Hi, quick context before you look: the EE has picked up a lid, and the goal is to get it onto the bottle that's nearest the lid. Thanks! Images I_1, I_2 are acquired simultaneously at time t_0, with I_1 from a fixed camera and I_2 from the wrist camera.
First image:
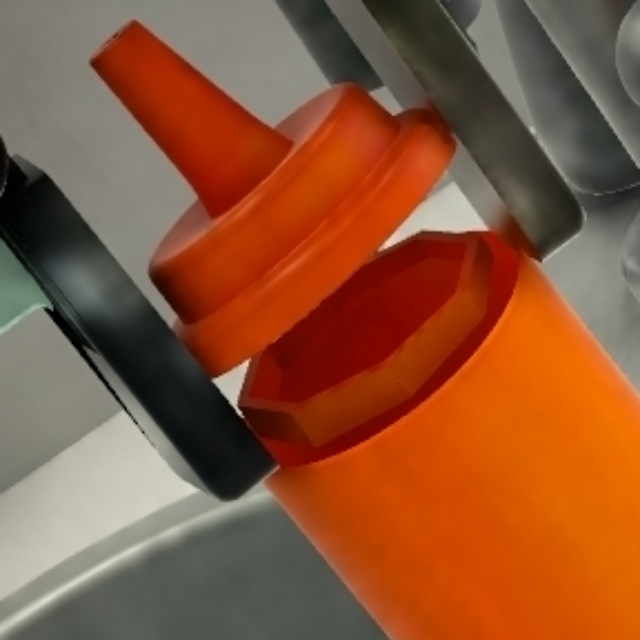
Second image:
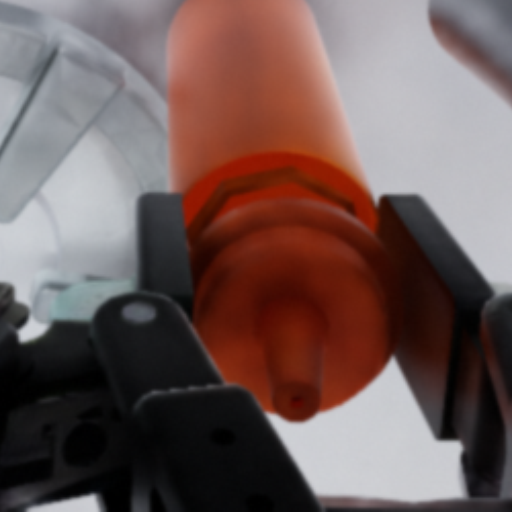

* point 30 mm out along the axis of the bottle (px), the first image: [191, 84]
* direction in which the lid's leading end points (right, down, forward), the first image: [0.65, 0.74, 0.19]
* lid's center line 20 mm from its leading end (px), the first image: [196, 111]
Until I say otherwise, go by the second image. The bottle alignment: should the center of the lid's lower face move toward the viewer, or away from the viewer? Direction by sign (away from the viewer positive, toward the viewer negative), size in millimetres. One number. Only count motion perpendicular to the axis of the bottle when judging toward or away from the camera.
-3.7
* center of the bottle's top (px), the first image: [356, 320]
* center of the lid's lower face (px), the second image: [286, 299]
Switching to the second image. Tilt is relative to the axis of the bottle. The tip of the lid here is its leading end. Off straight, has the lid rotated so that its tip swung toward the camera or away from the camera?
Away from the camera
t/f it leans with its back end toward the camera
true
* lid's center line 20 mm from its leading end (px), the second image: [300, 359]
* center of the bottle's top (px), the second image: [275, 252]
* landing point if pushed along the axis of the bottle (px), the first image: [372, 325]
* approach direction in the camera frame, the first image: [0.53, 0.76, 0.38]
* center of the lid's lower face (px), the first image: [329, 264]
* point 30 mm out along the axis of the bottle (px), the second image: [311, 375]
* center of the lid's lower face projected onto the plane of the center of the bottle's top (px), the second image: [277, 271]
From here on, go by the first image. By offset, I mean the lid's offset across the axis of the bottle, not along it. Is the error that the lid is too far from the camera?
No
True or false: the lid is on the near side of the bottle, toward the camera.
True
